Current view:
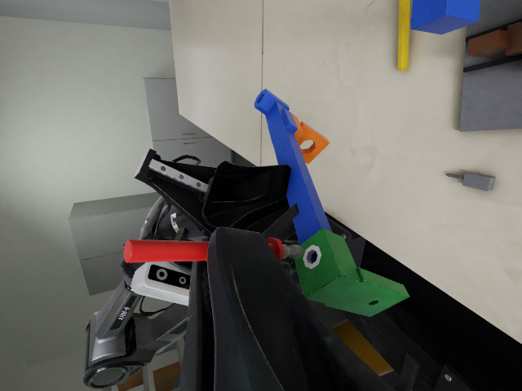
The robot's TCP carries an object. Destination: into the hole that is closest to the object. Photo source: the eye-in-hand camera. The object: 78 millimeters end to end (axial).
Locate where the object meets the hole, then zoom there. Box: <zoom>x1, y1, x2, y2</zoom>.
<zoom>260, 200, 360, 300</zoom>
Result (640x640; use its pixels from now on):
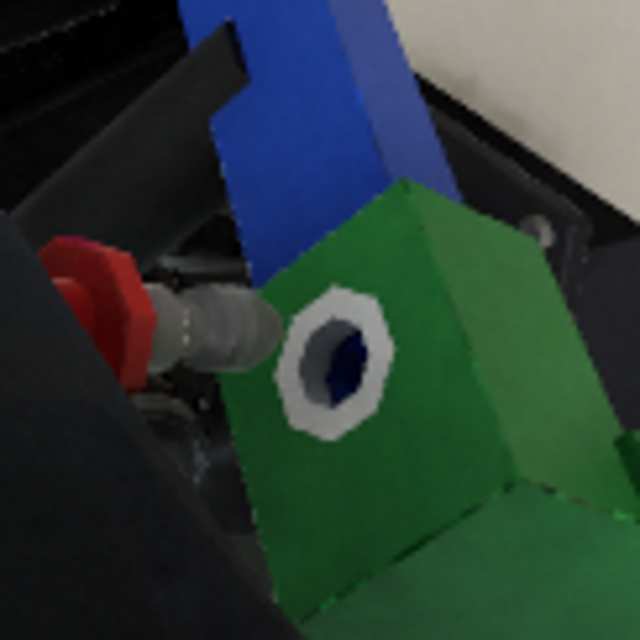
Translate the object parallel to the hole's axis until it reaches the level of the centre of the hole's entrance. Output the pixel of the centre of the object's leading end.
(335, 354)
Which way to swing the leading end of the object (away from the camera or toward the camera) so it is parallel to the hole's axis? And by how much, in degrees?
toward, 11°
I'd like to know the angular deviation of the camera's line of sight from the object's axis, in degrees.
38°
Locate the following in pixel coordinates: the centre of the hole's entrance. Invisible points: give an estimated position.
(333, 363)
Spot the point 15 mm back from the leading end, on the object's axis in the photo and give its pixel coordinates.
(129, 328)
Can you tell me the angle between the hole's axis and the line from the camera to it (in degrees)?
45°
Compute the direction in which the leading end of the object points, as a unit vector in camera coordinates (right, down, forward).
[0.72, 0.14, 0.68]
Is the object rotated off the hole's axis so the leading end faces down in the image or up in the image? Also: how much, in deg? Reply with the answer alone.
up, 13°
